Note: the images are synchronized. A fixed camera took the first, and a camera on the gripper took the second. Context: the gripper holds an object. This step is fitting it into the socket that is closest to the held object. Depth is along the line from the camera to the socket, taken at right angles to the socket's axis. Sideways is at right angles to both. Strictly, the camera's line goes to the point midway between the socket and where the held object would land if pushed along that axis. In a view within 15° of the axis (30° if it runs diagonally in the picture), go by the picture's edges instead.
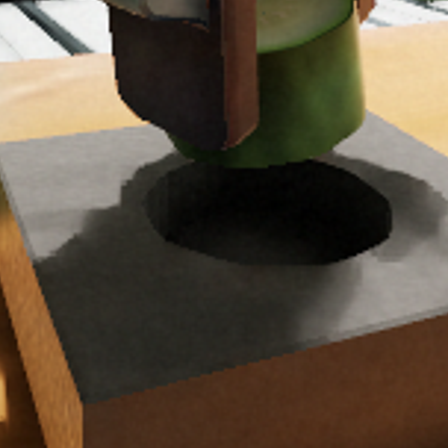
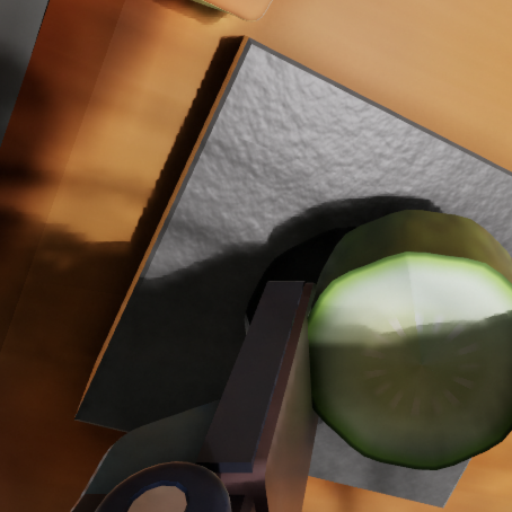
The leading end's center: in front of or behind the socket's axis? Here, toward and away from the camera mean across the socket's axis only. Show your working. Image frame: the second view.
The second view: leading end at [419, 304], socket at [352, 322]
The first view: leading end at [264, 105], socket at [267, 201]
Let g be the gap along the axis, d the offset away from the second view's camera, and s the offset to the right in the second view
s ≈ 12.2 mm
In the second view it looks 2.0 mm out along the axis: 0.49 g + 0.87 d - 0.09 s = 2.0
In the first view it looks 16.1 mm out along the axis: 0.9 g - 0.07 d + 0.43 s = 16.1
Solving: g = 11.8 mm, d = -3.1 mm
So: In front
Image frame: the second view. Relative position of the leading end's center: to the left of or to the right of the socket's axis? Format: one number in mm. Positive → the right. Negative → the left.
12.2
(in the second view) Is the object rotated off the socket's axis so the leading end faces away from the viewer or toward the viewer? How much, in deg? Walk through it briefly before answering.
Leading end at [419, 304]
10 mm back along its center line: [420, 332]
If it were straight, that would be at [437, 331]
The difference has a component of 6.5 px toward the viewer
At about 5.29 px/mm, that's 6.5 / 5.29 = 1.2 mm
Its tail end leans asin(1.2 / 10) = 7° that way, so its leading end points away from the viewer
So: Away, 7°
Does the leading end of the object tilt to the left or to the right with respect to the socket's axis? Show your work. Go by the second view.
Leading end at [419, 304]
10 mm back along its center line: [420, 332]
If it were straight, that would be at [437, 331]
The difference has a component of 15.7 px to the left
At about 6.22 px/mm, that's 15.7 / 6.22 = 2.5 mm
Its tail end leans asin(2.5 / 10) = 14° that way, so its leading end points to the right
So: Right
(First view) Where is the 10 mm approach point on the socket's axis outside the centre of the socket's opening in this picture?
[270, 143]
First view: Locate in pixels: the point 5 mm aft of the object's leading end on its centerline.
[260, 81]
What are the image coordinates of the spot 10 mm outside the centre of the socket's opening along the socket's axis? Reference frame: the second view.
[364, 348]
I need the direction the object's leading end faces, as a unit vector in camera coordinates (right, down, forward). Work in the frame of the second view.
[0.01, -0.28, 0.96]
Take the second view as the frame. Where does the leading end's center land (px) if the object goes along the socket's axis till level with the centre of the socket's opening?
[400, 278]
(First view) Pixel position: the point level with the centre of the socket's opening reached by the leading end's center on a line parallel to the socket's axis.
[262, 169]
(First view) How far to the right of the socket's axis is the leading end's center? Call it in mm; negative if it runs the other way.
-1.1
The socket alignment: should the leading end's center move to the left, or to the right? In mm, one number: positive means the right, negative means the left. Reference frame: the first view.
1.1
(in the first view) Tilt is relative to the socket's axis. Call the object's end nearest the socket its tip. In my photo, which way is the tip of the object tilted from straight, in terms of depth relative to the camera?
Away from the camera
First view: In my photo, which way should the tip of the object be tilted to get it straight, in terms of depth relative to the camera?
Toward the camera
